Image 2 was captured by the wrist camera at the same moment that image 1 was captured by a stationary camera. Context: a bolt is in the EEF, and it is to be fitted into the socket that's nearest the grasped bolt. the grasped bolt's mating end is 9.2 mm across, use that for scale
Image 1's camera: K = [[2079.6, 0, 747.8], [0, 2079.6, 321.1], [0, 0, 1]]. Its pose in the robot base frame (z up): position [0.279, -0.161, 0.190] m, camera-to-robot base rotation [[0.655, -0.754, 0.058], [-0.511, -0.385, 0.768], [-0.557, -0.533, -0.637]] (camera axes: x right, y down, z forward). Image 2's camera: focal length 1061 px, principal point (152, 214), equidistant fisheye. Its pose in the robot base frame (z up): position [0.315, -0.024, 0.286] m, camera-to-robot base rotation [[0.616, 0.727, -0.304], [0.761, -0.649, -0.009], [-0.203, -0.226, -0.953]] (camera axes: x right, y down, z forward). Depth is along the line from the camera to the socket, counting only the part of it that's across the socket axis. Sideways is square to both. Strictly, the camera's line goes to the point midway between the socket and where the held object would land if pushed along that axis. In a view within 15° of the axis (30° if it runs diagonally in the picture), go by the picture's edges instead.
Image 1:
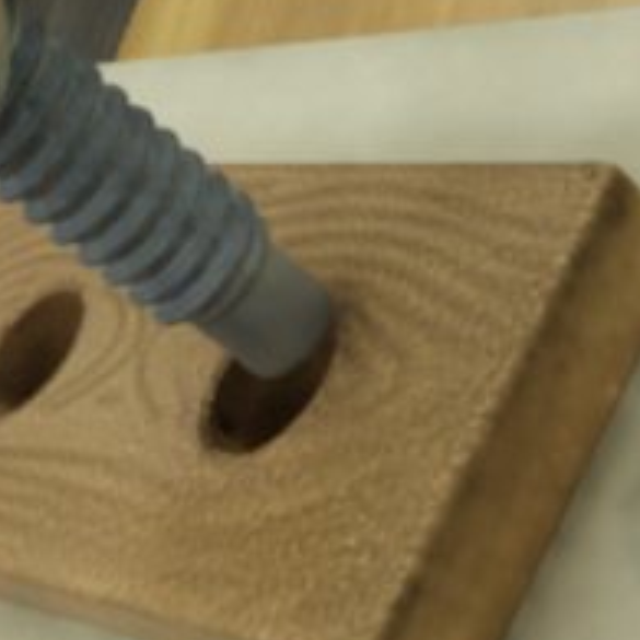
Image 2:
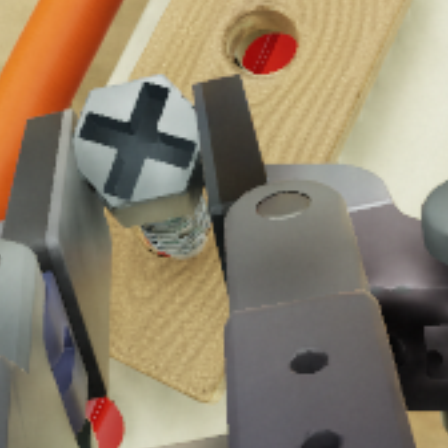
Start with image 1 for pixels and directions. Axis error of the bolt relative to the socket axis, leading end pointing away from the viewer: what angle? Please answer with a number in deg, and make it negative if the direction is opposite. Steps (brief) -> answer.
Leading end at (297, 335)
20 mm back along its center line: (95, 172)
If it were straight, that would be at (96, 182)
The difference has a component of 7.6 px away from the viewer
At about 6.08 px/mm, that's 7.6 / 6.08 = 1.2 mm
Its rear end leans asin(1.2 / 20) = 3° that way, so its leading end points toward the viewer
Answer: -3

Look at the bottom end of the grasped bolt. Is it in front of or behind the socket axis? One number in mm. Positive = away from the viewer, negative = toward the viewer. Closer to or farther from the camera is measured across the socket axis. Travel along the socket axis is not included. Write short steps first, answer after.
Image 1: leading end at (297, 335), socket at (267, 376)
Image 2: leading end at (183, 236), socket at (172, 218)
Let g be the gap along the axis, d the offset away from image 1's camera, and s the offset downward in image 1
s ≈ -3.8 mm
In image 1 it looks 0.1 mm out along the axis: 0.86 g + 0.51 d + 0.01 s = 0.1
In image 2 it looks -0.5 mm across the axis (right is positive): 0.99 d - 0.13 s = -0.5
Solving: g = 0.8 mm, d = -1.0 mm
Answer: -1.0

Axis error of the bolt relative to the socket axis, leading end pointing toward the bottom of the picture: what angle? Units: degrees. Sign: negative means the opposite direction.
2
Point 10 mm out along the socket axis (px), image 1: (170, 305)
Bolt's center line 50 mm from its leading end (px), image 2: (139, 145)
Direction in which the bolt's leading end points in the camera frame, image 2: [0.14, 0.25, 0.96]
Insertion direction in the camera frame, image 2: [0.20, 0.23, 0.95]
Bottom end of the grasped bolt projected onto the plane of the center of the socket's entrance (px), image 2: (184, 237)
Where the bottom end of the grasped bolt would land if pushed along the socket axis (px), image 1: (304, 340)

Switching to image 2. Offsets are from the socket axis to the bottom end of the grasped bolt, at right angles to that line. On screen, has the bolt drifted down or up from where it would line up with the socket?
Down
